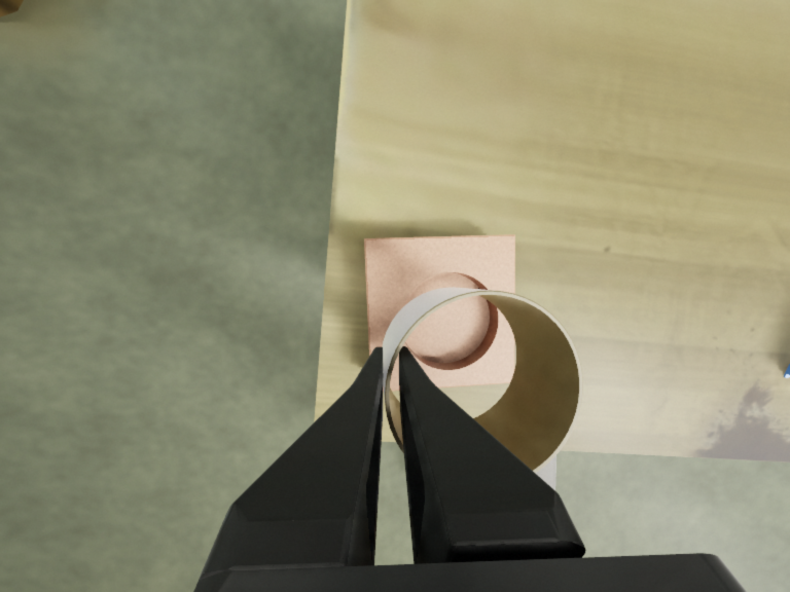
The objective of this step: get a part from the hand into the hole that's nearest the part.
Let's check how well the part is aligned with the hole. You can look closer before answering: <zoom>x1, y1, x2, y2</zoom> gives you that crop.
<zoom>300, 240, 570, 510</zoom>
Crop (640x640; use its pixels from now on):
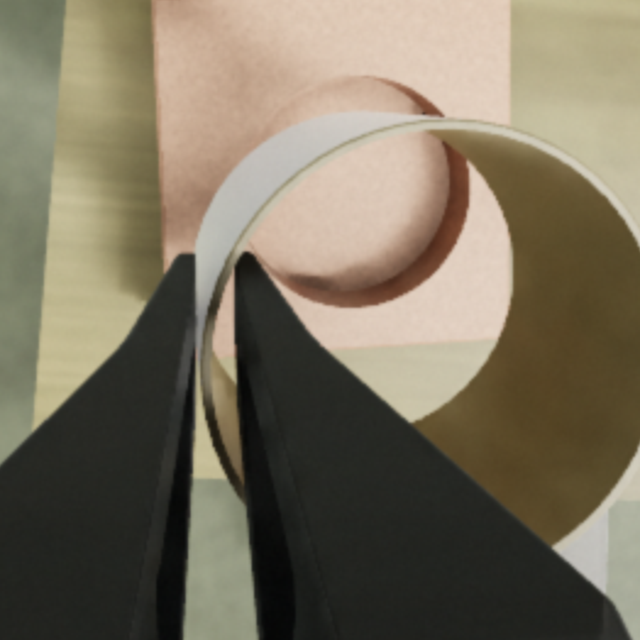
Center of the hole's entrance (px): (356, 193)
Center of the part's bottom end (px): (358, 278)
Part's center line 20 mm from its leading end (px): (386, 305)
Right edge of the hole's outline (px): (470, 192)
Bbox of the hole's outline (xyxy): [238, 75, 470, 308]
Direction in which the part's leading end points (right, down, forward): [-0.08, -0.06, 1.00]
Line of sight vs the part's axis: 23 degrees
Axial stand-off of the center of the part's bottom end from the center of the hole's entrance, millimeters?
Hard to tell at this size: roughly 51 to 74 mm. A closer look would help.
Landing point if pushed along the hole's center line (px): (302, 216)
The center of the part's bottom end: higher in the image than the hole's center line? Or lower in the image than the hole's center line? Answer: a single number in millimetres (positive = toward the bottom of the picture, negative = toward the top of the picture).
+7.7
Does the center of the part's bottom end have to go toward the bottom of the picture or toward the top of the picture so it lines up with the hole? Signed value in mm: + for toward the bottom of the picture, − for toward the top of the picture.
-7.7
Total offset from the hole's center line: 20.0 mm
